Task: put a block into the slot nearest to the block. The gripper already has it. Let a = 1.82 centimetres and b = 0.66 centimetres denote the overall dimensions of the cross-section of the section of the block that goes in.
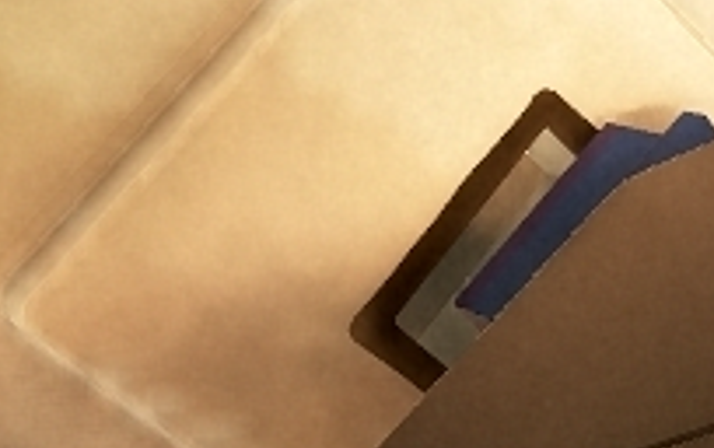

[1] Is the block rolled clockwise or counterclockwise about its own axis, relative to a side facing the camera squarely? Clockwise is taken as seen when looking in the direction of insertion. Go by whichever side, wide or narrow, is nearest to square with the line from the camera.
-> clockwise

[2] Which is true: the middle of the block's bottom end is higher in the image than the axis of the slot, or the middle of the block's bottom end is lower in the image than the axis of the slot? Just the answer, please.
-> higher

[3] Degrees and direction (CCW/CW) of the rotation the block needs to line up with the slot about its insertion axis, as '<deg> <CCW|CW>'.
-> 3.4 CCW

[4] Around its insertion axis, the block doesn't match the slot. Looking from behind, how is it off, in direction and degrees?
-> Clockwise by 3.4°

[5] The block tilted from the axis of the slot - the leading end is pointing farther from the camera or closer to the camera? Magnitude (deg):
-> closer, 6.8 degrees

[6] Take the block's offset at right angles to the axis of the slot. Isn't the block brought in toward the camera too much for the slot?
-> No

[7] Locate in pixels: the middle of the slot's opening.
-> [504, 249]

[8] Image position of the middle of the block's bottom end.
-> [557, 238]

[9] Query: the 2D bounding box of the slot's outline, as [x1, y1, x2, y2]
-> [390, 123, 609, 379]

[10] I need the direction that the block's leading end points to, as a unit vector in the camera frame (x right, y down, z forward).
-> [-0.62, -0.12, 0.78]

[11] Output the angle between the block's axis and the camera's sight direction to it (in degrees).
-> 35.1 degrees

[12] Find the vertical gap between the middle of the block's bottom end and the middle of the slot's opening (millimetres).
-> 4.6 mm

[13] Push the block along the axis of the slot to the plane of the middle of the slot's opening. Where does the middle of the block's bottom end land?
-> [530, 231]
